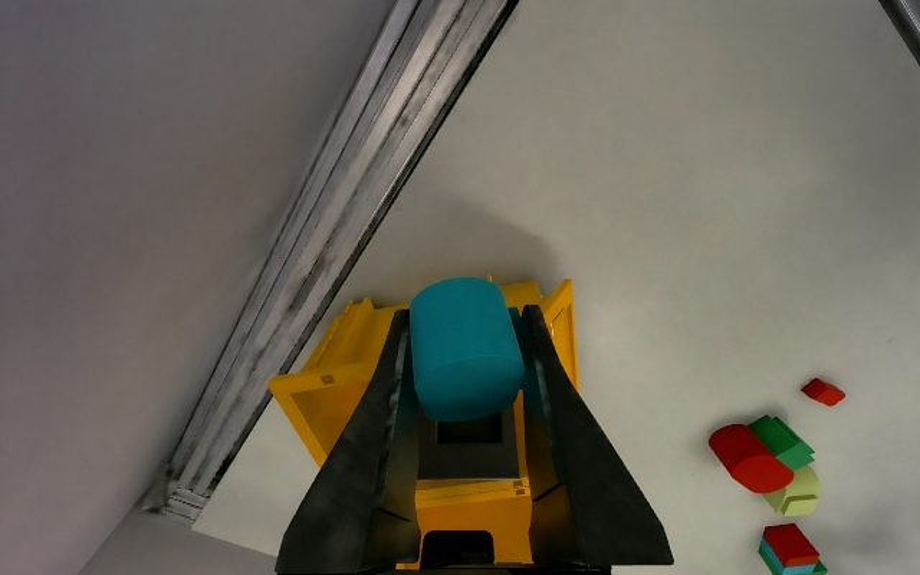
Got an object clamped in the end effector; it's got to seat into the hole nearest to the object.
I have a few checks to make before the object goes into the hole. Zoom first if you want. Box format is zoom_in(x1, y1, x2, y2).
zoom_in(370, 290, 560, 480)
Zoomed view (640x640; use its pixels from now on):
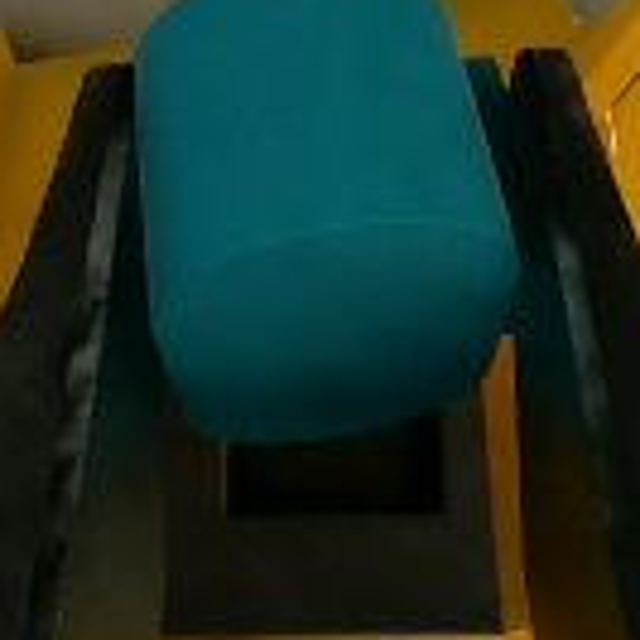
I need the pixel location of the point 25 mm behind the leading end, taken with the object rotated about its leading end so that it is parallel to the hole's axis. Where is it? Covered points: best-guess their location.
x=315, y=268
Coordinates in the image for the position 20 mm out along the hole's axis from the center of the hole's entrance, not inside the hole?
x=328, y=384
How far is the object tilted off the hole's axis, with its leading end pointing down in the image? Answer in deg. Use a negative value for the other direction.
5.7
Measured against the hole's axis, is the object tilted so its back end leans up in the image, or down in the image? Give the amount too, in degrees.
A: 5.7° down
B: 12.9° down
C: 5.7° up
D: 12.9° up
C
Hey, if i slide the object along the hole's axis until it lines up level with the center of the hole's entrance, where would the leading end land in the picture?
x=330, y=418
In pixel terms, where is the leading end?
x=321, y=323
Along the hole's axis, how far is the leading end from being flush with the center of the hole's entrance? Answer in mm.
Unclear when looking along the axis: probably 48 to 73 mm. A side view would settle it.
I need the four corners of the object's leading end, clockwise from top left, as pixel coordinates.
x=254, y=230, x=353, y=214, x=396, y=428, x=285, y=447
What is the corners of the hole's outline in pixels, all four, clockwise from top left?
x=224, y=313, x=434, y=309, x=447, y=512, x=219, y=515
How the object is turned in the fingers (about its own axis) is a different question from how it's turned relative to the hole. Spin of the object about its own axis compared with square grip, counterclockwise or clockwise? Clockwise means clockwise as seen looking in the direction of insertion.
counterclockwise
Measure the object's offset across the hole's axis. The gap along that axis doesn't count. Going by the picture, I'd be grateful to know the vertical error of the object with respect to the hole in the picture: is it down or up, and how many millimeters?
Down, 1.8 mm
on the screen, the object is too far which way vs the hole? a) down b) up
a
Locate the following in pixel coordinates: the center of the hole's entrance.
x=331, y=408
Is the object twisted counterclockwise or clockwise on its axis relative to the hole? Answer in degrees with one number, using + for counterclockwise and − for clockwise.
8.7
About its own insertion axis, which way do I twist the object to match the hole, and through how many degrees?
Clockwise, through 8.7 degrees.
